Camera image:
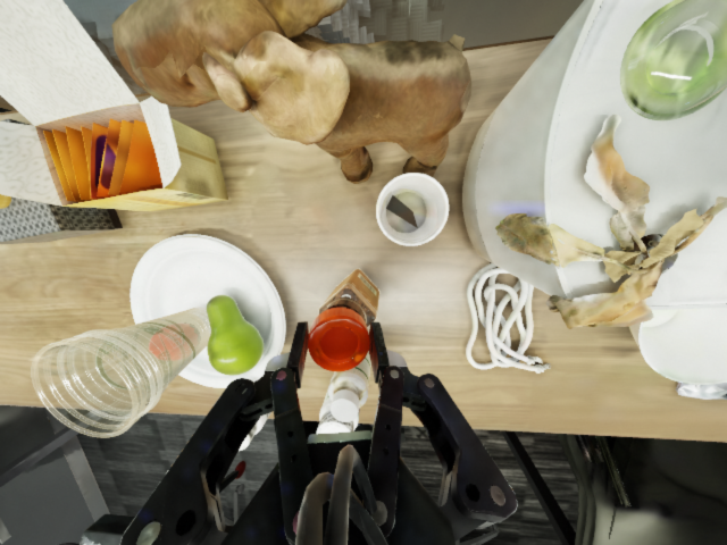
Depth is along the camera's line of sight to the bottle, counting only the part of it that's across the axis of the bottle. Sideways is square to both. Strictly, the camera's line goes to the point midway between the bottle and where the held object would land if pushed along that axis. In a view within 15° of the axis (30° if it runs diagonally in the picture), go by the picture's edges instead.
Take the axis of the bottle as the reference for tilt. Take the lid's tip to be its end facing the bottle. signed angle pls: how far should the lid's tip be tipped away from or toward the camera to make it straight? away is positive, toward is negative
-6°
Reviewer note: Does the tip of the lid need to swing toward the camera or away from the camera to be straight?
The tip needs to swing 6° toward the camera.
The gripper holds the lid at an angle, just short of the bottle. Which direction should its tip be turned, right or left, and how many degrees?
Right, 12 degrees
